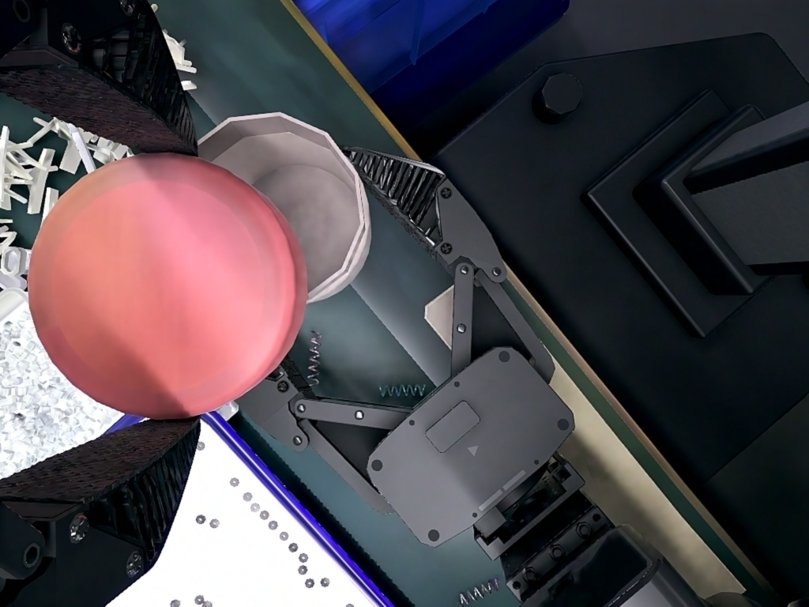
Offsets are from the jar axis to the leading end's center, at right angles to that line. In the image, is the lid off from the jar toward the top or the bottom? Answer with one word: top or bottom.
bottom

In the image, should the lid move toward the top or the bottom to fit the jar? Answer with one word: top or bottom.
top

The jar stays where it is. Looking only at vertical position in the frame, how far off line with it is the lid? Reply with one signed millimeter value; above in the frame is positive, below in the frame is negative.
-28.5 mm

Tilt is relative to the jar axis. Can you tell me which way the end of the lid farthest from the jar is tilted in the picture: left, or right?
Left

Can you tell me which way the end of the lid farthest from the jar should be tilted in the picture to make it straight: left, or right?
Right

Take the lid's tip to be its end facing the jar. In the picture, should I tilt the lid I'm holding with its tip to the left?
Yes

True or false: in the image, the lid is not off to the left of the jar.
False
